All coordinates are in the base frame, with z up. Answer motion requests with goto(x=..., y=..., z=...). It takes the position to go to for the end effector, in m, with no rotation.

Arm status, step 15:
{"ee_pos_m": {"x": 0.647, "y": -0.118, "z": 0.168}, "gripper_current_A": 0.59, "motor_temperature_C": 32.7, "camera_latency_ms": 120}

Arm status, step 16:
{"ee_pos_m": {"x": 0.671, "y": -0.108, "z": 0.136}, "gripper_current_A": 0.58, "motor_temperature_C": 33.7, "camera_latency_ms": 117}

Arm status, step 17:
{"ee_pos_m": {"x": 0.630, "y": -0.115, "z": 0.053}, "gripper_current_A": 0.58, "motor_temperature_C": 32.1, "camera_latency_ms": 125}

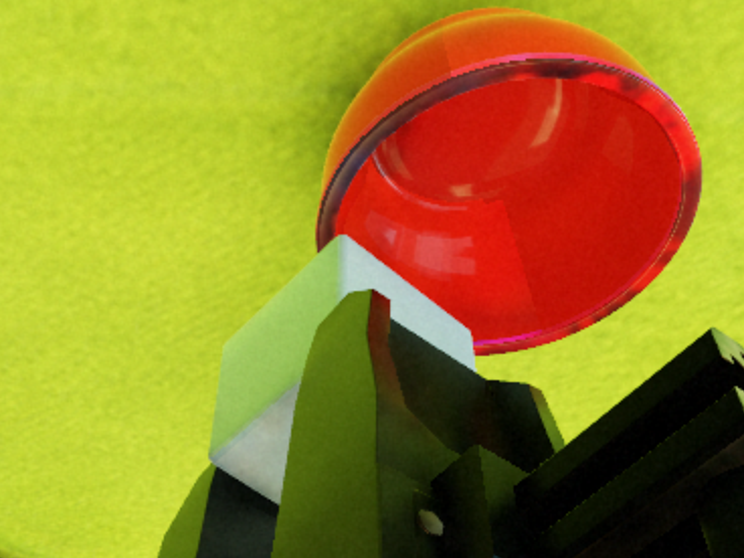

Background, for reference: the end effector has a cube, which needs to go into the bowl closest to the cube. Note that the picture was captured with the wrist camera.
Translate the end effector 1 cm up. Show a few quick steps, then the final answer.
Now at {"x": 0.630, "y": -0.115, "z": 0.053}
Move by {"x": 0.000, "y": 0.000, "z": 0.010}
x: 0.630 + 0.000 = 0.630
y: -0.115 + 0.000 = -0.115
z: 0.053 + 0.010 = 0.063
Final answer: goto(x=0.630, y=-0.115, z=0.063)
